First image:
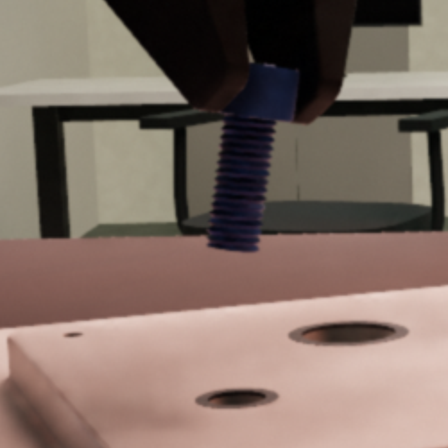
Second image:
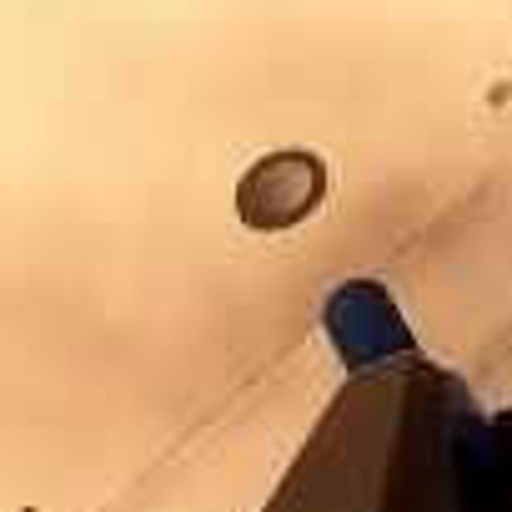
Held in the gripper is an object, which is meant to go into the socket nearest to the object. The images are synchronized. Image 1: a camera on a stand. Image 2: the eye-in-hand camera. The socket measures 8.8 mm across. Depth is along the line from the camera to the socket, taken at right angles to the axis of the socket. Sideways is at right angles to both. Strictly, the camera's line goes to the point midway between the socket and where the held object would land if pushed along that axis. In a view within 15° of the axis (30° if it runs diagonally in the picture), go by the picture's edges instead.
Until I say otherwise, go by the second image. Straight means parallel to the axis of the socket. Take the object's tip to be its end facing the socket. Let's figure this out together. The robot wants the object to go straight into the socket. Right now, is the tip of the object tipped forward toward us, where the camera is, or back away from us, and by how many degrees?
Back away from us, 10 degrees.

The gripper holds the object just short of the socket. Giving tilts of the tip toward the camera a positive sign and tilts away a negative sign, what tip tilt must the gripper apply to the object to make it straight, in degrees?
+10°

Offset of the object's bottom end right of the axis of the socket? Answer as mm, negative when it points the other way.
0.3

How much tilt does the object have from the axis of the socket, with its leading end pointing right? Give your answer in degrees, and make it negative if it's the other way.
2

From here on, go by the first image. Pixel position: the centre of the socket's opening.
(237, 397)

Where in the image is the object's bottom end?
(232, 248)

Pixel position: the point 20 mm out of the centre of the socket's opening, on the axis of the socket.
(231, 269)

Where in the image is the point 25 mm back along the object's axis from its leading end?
(253, 82)

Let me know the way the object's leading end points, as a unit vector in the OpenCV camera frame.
[-0.14, 0.98, 0.10]

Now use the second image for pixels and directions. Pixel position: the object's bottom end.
(355, 307)

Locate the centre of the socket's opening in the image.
(281, 191)

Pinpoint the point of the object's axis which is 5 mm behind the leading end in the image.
(368, 332)

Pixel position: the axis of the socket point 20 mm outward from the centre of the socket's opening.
(342, 291)

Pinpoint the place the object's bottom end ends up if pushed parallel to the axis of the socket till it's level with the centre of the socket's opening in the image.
(282, 188)

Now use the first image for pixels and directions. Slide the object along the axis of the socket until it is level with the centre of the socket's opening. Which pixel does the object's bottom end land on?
(238, 398)

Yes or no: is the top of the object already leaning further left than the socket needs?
no
